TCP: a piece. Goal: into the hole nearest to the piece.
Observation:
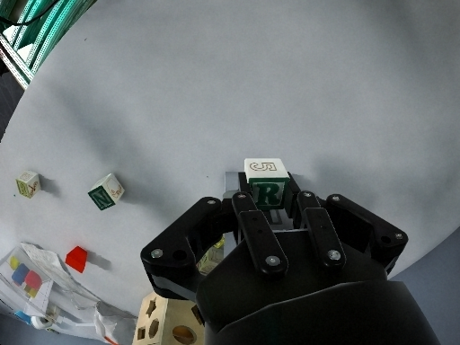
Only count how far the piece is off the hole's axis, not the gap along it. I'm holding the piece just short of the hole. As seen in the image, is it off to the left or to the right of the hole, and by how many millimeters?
To the right, 2.8 mm

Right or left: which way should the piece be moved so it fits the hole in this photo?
left

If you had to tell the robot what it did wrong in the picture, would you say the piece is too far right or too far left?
I'd say it's too far right.
